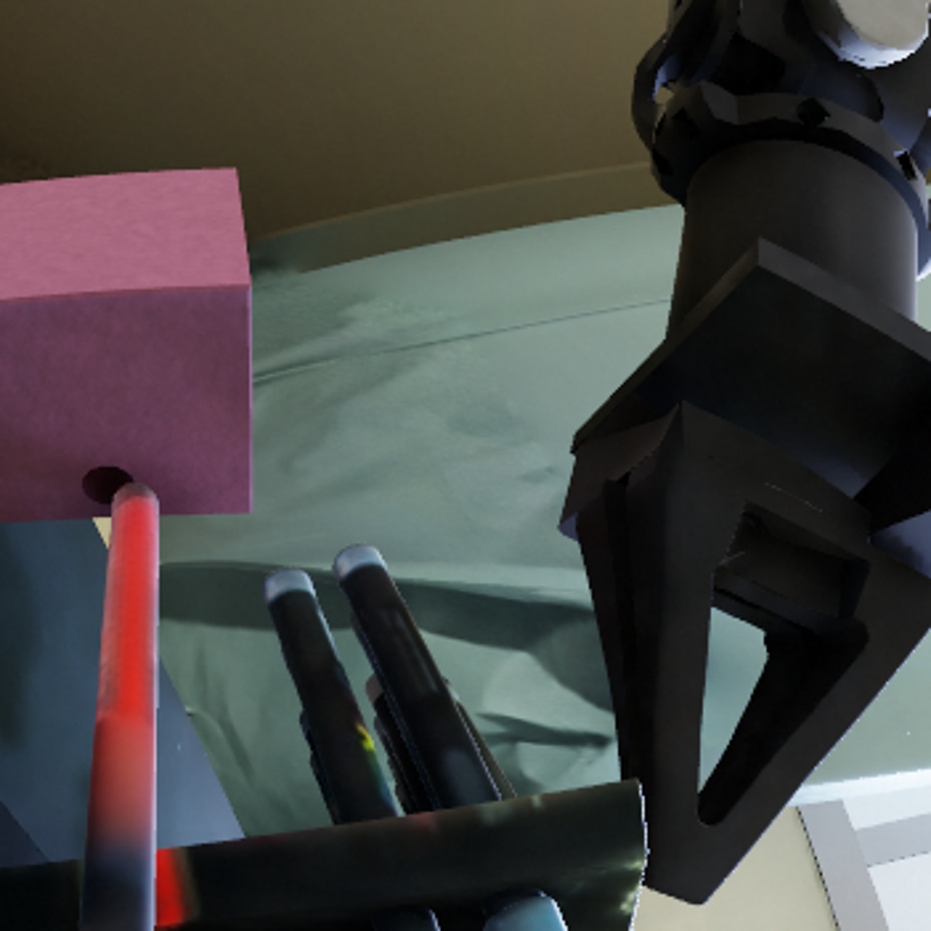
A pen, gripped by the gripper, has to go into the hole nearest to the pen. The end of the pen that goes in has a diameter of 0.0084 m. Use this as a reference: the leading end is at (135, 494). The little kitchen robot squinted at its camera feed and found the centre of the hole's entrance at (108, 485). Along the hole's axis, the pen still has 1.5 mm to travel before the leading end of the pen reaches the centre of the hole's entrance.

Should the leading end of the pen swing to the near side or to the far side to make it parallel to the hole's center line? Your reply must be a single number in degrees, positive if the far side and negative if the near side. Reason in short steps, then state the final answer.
Leading end at (135, 494)
50 mm back along its center line: (124, 736)
If it were straight, that would be at (123, 734)
The difference has a component of 2.3 px to the far side
At about 3.78 px/mm, that's 2.3 / 3.78 = 0.6 mm
Its rear end leans asin(0.6 / 50) = 1° that way, so its leading end points to the near side
Final answer: +1
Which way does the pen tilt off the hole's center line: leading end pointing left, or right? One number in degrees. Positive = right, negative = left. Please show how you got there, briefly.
Leading end at (135, 494)
50 mm back along its center line: (124, 736)
If it were straight, that would be at (123, 734)
The difference has a component of 1.6 px right
At about 6.98 px/mm, that's 1.6 / 6.98 = 0.2 mm
Its rear end leans asin(0.2 / 50) = 0° that way
Final answer: 0
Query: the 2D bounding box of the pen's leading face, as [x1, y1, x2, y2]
[114, 479, 157, 509]
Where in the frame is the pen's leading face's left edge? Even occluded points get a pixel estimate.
(114, 493)
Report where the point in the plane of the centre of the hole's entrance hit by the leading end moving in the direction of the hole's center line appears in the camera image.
(135, 488)
